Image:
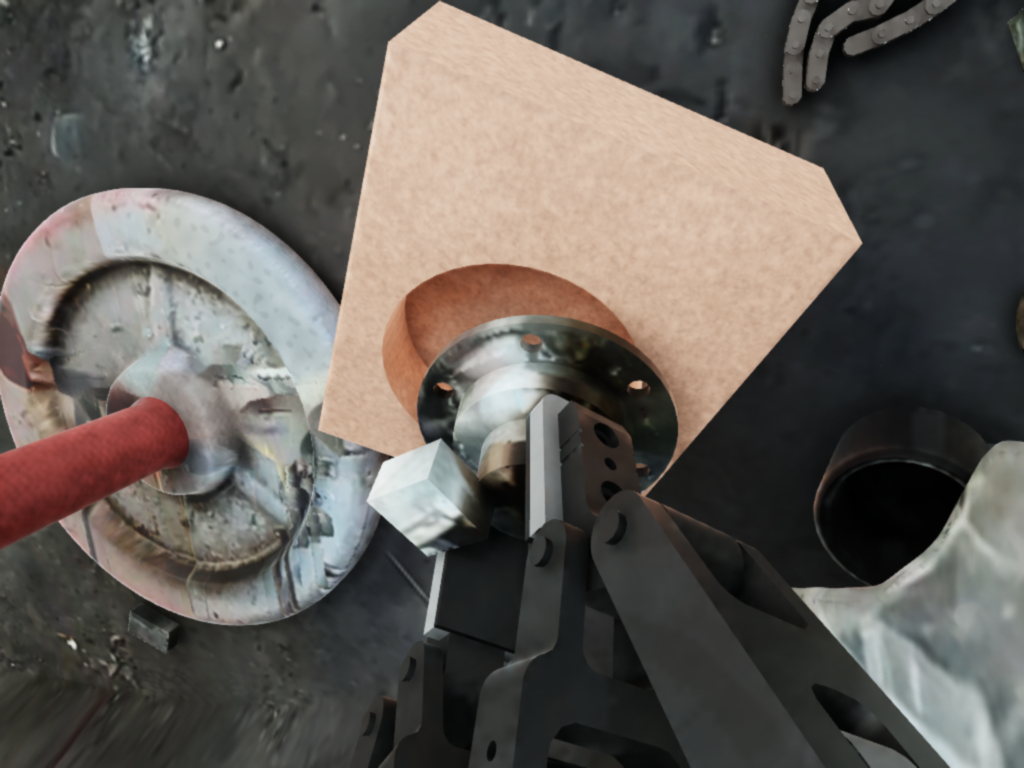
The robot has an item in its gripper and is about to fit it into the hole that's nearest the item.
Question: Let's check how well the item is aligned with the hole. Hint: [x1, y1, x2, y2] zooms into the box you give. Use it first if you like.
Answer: [250, 40, 820, 610]
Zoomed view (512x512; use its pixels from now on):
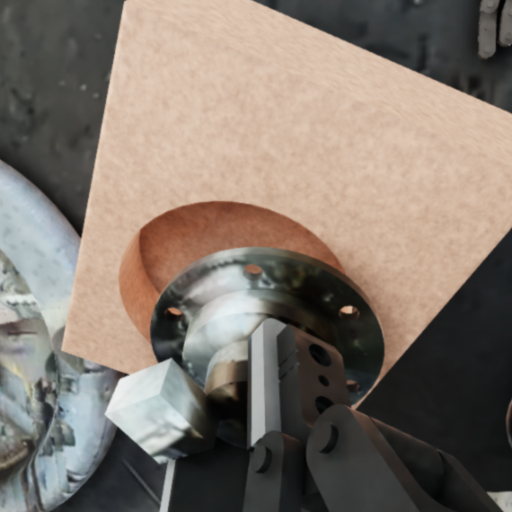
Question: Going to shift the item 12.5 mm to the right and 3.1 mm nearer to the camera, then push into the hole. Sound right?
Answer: No. That move goes the wrong way. Tilt the item's tail end 2° further from the camera, pivoting on its leading end. Shift the item 12.5 mm to the left and 3.1 mm nearer to the camera. Then slide it straight in.
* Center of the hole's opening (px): [232, 304]
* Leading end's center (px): [265, 342]
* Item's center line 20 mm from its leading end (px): [257, 390]
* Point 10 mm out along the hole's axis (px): [227, 325]
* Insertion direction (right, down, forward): [0.16, -0.66, 0.73]
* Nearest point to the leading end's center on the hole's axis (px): [226, 326]
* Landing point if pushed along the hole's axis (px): [269, 319]
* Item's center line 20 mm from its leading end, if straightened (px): [256, 392]
